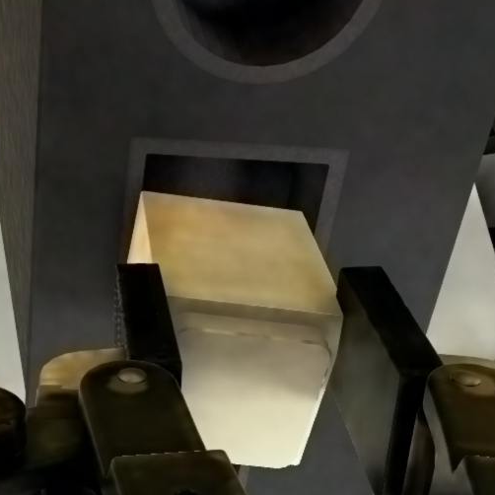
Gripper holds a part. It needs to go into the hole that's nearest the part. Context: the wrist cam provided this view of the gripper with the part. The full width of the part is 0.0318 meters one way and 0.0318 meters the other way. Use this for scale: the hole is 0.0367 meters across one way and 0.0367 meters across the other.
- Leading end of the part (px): x=204, y=271
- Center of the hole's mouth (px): x=224, y=239
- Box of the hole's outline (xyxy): [128, 153, 329, 317]
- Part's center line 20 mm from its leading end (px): x=218, y=325
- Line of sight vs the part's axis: 30.8°
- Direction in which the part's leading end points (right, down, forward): [-0.02, -0.54, 0.84]
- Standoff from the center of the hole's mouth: 10.0 mm
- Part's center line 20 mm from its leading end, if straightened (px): x=216, y=327
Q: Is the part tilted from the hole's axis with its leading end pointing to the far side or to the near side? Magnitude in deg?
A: Far side, 1.0°
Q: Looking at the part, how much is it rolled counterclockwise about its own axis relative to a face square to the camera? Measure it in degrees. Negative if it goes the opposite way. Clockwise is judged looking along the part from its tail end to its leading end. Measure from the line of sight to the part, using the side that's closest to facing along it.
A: -23.9
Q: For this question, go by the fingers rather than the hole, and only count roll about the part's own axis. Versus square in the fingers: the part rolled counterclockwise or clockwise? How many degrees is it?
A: Clockwise, 8.3°
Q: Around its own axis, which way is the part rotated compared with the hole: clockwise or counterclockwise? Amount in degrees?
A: Clockwise, 4.7°
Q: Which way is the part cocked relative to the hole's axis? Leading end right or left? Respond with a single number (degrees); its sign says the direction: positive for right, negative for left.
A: -0.9
